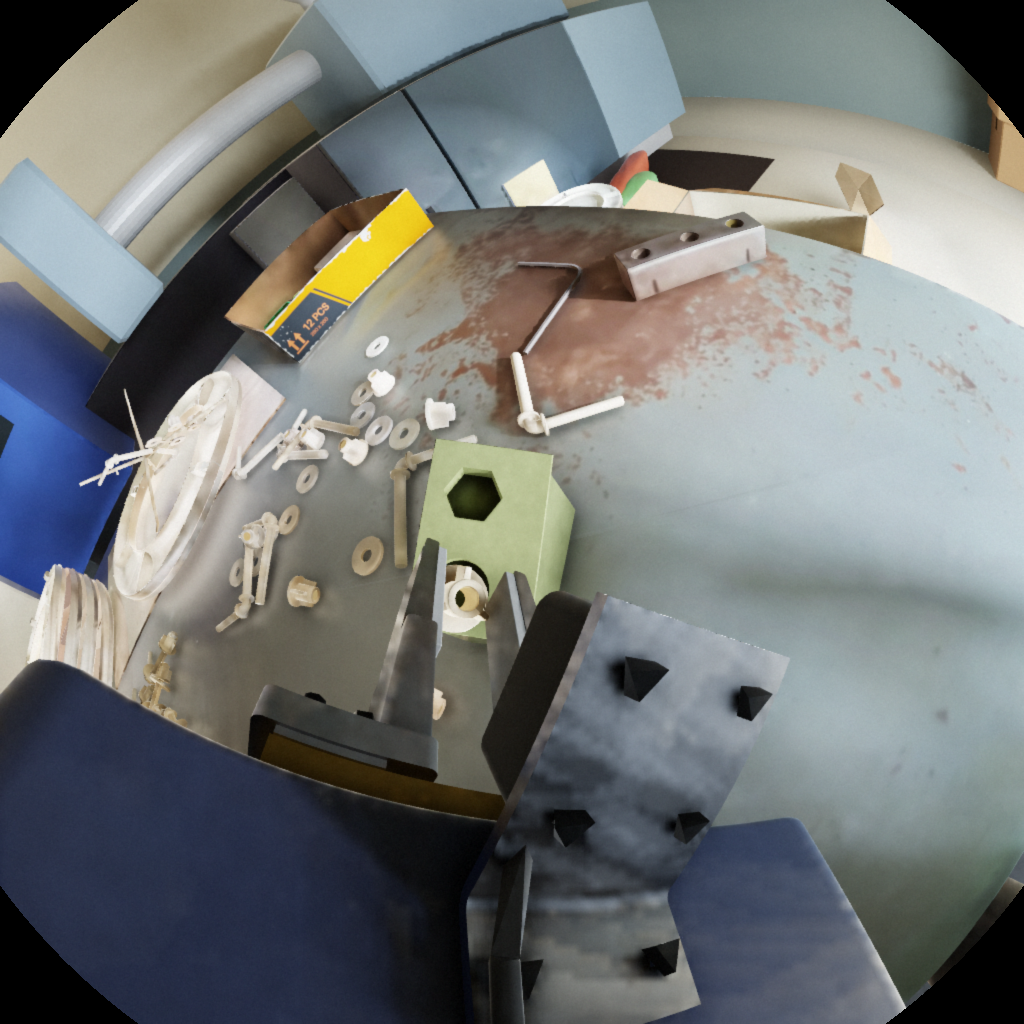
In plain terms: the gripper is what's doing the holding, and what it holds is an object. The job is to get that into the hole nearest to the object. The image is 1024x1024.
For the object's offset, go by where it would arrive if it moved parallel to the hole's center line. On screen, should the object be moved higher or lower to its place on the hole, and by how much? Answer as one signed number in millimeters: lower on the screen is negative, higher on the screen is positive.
+3.5 mm
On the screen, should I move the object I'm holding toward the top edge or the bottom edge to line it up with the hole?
top
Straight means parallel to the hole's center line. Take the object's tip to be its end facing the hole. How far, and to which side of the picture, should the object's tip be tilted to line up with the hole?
18.0° to the right
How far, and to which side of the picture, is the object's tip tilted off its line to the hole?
18.0° to the left
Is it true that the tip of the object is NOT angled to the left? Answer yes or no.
no
